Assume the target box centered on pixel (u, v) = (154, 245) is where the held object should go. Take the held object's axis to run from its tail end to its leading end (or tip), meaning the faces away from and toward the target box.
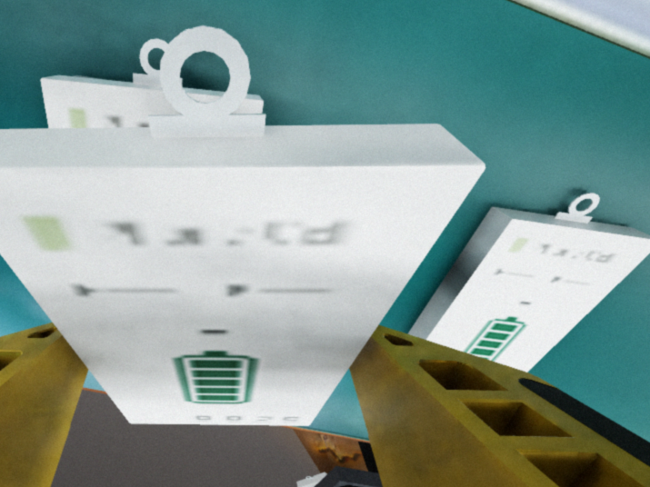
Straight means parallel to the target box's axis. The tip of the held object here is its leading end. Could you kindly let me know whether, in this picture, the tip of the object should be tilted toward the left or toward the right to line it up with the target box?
The tip should be tilted toward the right.
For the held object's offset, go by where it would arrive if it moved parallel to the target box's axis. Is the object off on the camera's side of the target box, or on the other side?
the camera's side
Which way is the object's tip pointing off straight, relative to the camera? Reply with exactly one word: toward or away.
toward
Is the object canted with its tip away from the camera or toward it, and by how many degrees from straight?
Tip toward the camera, 13°
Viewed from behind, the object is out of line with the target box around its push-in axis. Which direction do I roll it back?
Clockwise
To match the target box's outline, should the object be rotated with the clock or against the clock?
with
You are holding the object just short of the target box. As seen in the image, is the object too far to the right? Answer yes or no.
Yes
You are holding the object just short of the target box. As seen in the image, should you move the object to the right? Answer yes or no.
No
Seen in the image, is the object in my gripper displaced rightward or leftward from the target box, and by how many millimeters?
Rightward, 27.8 mm
